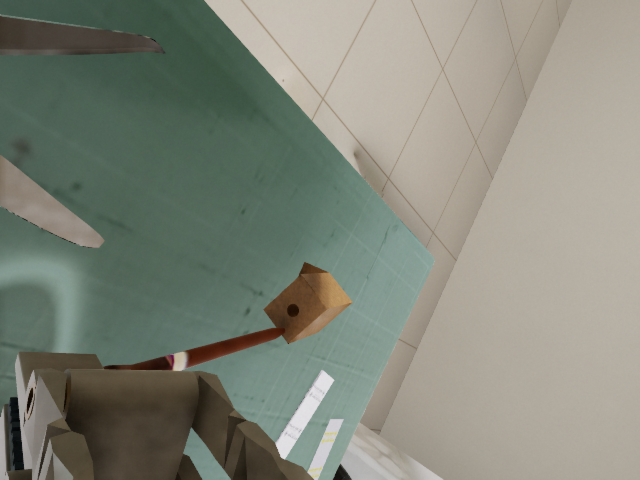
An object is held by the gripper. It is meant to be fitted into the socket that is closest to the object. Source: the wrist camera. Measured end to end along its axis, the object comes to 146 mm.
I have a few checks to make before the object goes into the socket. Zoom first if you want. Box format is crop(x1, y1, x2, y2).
crop(250, 280, 350, 380)
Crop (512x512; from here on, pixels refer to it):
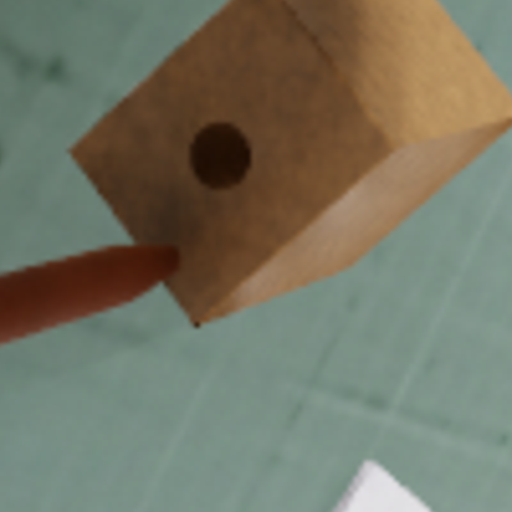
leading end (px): [167, 259]
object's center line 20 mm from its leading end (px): [84, 286]
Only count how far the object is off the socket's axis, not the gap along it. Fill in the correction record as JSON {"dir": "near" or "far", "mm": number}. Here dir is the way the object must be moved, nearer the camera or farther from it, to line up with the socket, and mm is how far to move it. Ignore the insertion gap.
{"dir": "near", "mm": 9.1}
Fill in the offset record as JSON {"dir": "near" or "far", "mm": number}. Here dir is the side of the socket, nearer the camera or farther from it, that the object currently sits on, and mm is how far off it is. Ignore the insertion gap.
{"dir": "far", "mm": 9.1}
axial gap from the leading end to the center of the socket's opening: 1.2 mm
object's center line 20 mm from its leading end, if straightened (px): [82, 286]
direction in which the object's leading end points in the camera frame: [0.36, 0.05, 0.93]
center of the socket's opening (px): [220, 156]
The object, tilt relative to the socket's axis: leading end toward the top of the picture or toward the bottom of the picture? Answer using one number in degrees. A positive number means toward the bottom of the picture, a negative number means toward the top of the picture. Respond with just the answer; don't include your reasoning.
0
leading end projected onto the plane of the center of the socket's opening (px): [172, 258]
